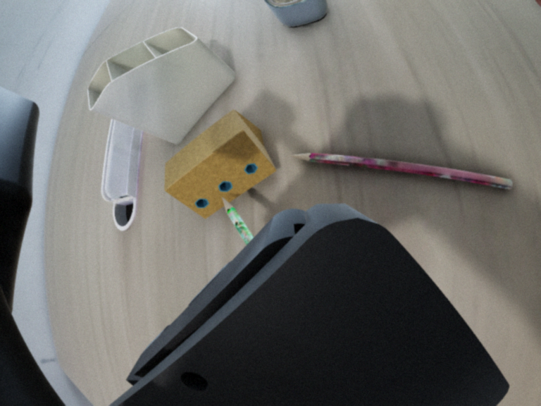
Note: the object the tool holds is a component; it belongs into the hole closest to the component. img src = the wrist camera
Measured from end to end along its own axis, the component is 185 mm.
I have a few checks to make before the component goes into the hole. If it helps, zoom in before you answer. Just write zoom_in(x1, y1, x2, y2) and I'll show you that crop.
zoom_in(150, 150, 250, 250)
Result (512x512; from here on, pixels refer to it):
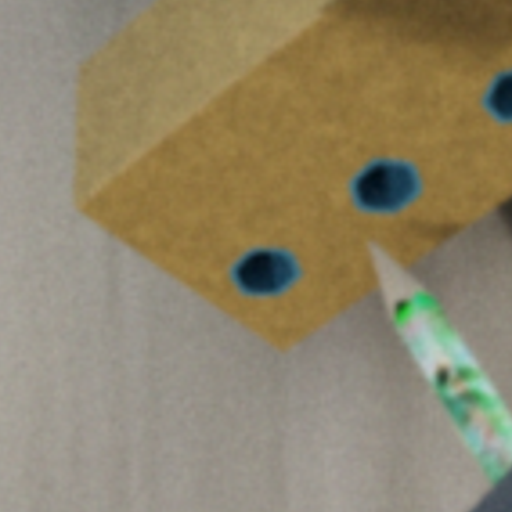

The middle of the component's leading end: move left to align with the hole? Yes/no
no

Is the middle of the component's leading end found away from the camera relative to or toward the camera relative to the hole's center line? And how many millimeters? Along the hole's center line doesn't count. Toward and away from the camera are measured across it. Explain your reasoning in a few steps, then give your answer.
Leading end at [371, 243], hole at [385, 186]
Gap along the axis ≈ 7.0 mm
Pushed straight in, it lands at [364, 213]
Its miss has a component of 20.4 px away from the camera
Scale that way ≈ 4.68 px/mm
Offset = 20.4 / 4.68 = 4.4 mm
Final answer: 4.4 mm away

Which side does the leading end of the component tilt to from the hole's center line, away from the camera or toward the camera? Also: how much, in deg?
6 deg away

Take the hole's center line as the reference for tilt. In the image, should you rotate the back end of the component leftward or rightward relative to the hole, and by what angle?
Leftward, 12°
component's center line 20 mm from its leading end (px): [418, 319]
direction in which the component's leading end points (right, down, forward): [-0.48, -0.56, 0.68]
